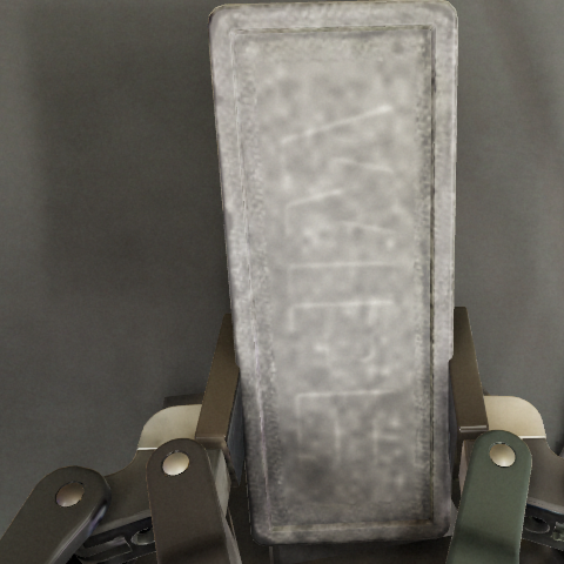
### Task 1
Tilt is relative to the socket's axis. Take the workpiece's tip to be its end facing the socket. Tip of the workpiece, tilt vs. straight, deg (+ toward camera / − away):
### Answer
3.3°

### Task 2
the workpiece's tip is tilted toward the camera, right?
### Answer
yes

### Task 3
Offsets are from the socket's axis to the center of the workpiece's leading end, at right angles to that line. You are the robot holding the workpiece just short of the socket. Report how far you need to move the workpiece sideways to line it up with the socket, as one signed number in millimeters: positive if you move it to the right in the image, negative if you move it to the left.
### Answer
+2.4 mm

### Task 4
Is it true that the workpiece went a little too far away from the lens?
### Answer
No

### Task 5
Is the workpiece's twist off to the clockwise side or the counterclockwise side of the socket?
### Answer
clockwise

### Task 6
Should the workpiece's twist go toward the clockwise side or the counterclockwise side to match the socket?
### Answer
counterclockwise

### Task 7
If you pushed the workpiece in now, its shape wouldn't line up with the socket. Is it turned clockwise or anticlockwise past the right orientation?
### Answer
It's turned clockwise past it.
